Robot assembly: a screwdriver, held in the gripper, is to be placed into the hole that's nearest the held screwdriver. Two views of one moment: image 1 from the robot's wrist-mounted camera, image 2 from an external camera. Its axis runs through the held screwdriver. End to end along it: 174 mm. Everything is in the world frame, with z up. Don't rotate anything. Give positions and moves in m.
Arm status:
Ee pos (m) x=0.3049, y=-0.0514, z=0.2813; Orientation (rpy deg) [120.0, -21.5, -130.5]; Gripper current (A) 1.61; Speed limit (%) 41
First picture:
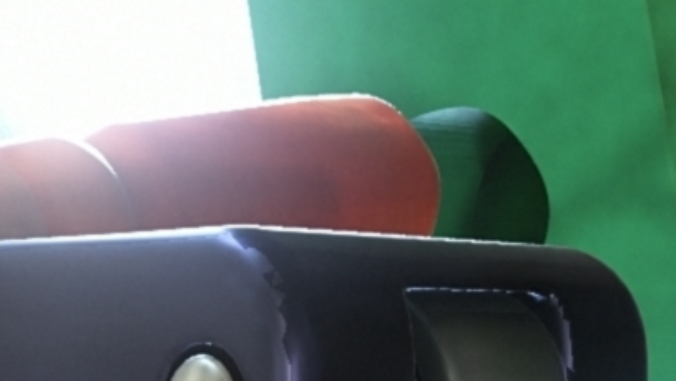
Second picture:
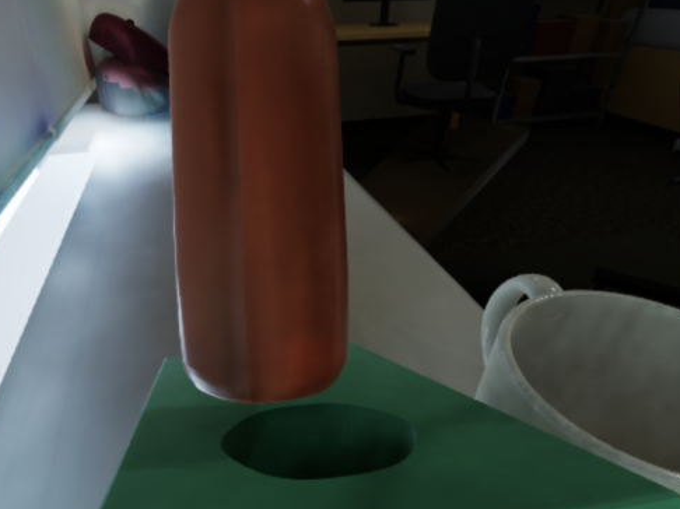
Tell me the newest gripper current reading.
1.61 A
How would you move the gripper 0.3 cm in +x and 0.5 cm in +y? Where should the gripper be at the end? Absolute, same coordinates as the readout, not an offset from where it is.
x=0.3079, y=-0.0464, z=0.2813
